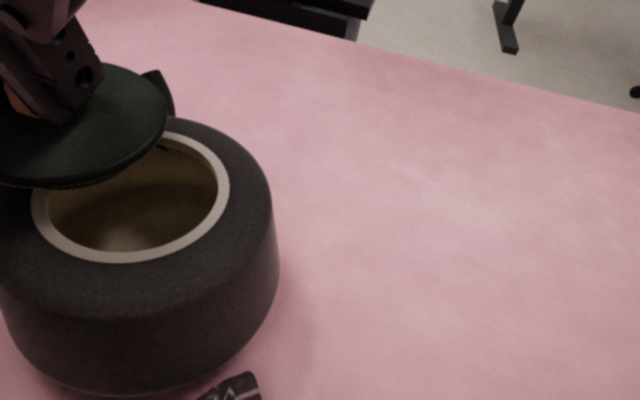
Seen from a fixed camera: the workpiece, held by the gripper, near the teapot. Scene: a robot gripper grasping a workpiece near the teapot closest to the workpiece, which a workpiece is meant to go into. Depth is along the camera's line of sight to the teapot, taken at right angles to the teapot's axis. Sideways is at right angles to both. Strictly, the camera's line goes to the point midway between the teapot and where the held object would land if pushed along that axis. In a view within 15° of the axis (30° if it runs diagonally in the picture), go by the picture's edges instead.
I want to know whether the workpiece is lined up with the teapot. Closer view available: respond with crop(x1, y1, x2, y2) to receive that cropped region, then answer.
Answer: crop(0, 30, 370, 400)
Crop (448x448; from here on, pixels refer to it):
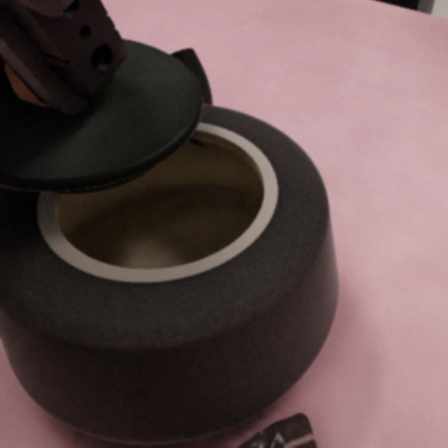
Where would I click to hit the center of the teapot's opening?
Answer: (165, 189)
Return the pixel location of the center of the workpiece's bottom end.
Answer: (90, 138)
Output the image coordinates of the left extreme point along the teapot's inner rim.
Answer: (53, 214)
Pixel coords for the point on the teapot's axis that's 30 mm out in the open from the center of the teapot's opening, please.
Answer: (143, 94)
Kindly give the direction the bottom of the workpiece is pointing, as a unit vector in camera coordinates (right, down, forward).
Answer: [-0.17, 0.66, 0.73]
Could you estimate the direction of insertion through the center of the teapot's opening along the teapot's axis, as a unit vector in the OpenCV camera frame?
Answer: [-0.16, 0.67, 0.72]
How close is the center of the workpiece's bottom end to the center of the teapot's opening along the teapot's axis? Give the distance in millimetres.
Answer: 2 mm
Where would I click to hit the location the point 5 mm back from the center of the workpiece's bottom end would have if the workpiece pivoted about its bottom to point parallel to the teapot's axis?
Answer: (85, 123)
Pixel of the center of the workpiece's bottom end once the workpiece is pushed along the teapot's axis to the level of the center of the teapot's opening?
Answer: (92, 144)
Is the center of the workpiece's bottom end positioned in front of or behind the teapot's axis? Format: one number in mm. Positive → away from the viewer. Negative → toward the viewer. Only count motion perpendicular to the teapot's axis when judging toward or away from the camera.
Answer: 23
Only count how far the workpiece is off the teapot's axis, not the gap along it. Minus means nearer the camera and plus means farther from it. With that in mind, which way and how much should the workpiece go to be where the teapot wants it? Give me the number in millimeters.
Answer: -23 mm
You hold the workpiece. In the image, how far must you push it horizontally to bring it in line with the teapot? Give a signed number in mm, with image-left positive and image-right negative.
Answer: -14 mm
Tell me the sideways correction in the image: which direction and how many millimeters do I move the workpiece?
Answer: Right, 14 mm
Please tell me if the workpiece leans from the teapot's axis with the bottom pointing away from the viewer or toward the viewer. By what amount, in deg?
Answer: 1° away
